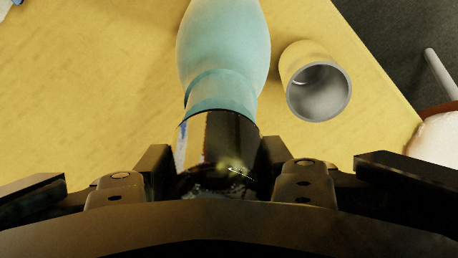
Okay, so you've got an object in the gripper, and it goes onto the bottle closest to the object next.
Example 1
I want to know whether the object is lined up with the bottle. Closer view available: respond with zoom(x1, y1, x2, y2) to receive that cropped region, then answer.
zoom(90, 30, 280, 220)
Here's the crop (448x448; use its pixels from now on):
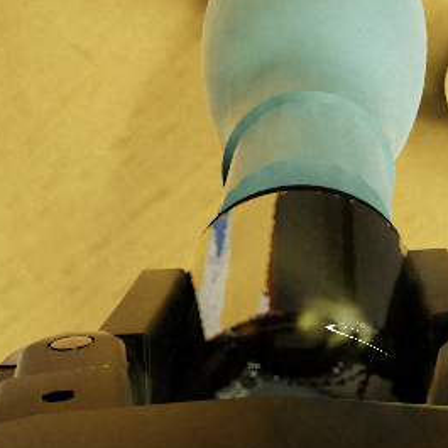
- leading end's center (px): x=301, y=276
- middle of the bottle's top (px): x=303, y=242
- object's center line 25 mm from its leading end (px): x=299, y=380
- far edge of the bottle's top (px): x=299, y=319
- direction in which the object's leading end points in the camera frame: [-0.01, -0.57, 0.82]
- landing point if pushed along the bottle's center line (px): x=302, y=241
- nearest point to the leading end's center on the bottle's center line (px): x=301, y=277
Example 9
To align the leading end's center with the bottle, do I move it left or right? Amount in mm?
right, 0.2 mm
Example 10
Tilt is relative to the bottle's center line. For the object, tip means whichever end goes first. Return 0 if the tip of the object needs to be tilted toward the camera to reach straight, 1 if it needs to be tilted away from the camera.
1
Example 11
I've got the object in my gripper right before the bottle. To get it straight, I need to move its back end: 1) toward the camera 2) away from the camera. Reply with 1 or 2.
1
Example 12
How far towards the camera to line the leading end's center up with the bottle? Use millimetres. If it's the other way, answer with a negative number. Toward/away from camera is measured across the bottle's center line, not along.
-0.2
